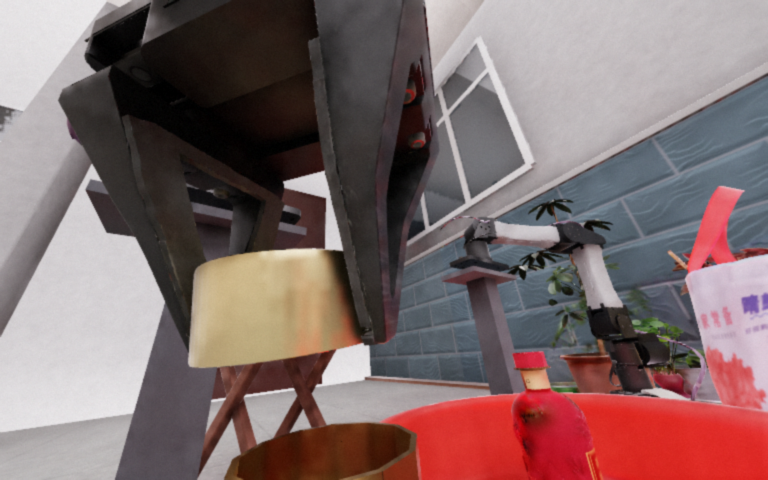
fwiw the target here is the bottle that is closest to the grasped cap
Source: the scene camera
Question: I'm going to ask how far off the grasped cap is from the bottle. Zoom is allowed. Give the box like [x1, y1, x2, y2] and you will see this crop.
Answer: [80, 30, 530, 480]
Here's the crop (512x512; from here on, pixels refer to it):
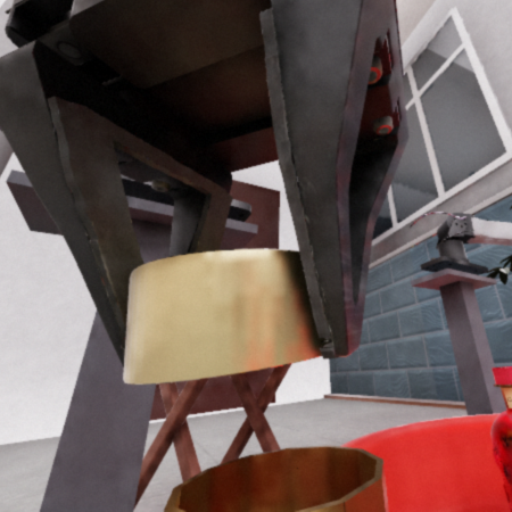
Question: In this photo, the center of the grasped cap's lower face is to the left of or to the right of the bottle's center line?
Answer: Left
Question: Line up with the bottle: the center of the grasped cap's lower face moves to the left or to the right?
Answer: Right
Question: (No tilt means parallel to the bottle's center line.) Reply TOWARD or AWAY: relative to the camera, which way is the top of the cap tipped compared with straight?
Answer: TOWARD
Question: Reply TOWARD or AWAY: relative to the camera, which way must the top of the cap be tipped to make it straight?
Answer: AWAY
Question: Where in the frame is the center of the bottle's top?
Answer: (283, 472)
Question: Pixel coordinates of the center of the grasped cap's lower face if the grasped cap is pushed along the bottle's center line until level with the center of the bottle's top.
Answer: (238, 472)
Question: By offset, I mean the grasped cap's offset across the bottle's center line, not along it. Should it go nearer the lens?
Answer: Yes
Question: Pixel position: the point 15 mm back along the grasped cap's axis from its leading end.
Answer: (244, 299)
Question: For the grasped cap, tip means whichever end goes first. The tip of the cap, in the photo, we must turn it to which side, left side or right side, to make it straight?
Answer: left
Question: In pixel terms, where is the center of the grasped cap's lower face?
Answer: (245, 360)
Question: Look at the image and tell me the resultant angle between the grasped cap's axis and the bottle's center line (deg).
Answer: 8°
